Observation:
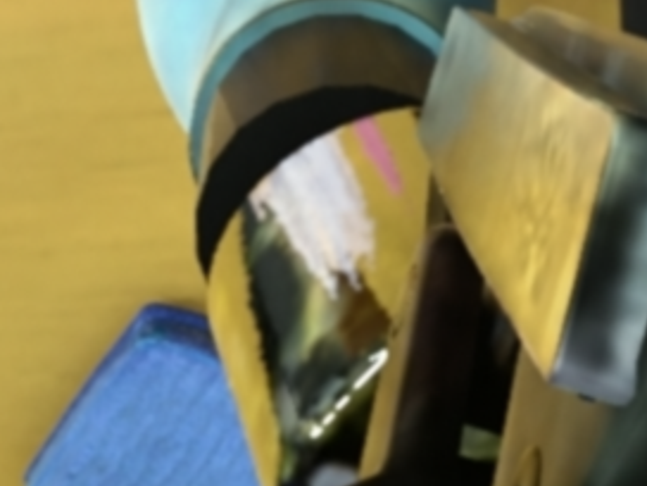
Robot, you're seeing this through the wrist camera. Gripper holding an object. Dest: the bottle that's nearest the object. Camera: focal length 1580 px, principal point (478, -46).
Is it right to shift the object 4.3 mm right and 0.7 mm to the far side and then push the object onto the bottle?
No. That move goes the wrong way. Tilt the object's rear end 11.2 deg left and 17.6 deg to the near side, pivoting on its leading end. Move the object 4.3 mm left and 0.7 mm to the far side. Then guide it straight on.
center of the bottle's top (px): (347, 228)
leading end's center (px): (393, 263)
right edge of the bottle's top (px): (498, 203)
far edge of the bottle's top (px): (368, 366)
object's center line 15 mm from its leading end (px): (440, 362)
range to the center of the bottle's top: 17.8 cm
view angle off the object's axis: 43.6 deg
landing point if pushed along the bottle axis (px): (385, 216)
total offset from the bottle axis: 4.3 mm
